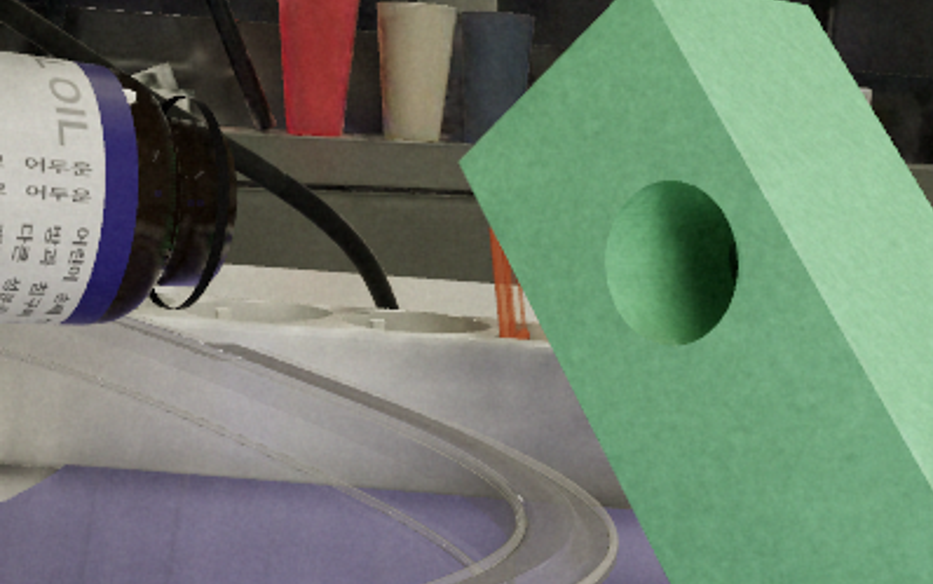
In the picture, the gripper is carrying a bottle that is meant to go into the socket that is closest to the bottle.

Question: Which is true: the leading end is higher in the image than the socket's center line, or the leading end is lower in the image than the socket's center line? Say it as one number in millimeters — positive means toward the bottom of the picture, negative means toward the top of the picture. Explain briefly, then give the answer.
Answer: Leading end at [200, 205], socket at [669, 263]
Gap along the axis ≈ 91.6 mm
Pushed straight in, it lands at [735, 204]
Its miss has a component of 57.4 px toward the top of the picture
Scale that way ≈ 6.72 px/mm
Offset = 57.4 / 6.72 = 8.5 mm
Answer: -8.5

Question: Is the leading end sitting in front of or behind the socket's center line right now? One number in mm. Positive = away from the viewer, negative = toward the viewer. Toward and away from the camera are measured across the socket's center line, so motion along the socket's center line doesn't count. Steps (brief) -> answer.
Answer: Leading end at [200, 205], socket at [669, 263]
Gap along the axis ≈ 91.6 mm
Pushed straight in, it lands at [735, 204]
Its miss has a component of 67.9 px toward the viewer
Scale that way ≈ 5.44 px/mm
Offset = 67.9 / 5.44 = 12.5 mm
Answer: -12.5

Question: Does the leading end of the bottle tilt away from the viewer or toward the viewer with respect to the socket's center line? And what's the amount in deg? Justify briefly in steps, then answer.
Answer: Leading end at [200, 205]
10 mm back along its center line: [98, 196]
If it were straight, that would be at [107, 205]
The difference has a component of 10.3 px away from the viewer
At about 5.9 px/mm, that's 10.3 / 5.9 = 1.7 mm
Its back end leans asin(1.7 / 10) = 10° that way, so its leading end points toward the viewer
Answer: toward, 10°

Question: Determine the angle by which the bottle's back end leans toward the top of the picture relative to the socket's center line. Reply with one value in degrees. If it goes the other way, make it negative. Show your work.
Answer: Leading end at [200, 205]
10 mm back along its center line: [98, 196]
If it were straight, that would be at [107, 205]
The difference has a component of 9.4 px toward the top of the picture
At about 10.88 px/mm, that's 9.4 / 10.88 = 0.9 mm
Its back end leans asin(0.9 / 10) = 5° that way, so its leading end points toward the bottom of the picture
Answer: 5

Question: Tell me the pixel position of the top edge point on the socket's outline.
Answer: [667, 179]

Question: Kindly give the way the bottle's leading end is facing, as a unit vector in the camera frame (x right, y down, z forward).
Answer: [0.77, 0.02, 0.64]

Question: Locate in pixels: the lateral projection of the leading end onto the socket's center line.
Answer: [133, 292]

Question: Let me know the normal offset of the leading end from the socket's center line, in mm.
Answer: 15.1 mm
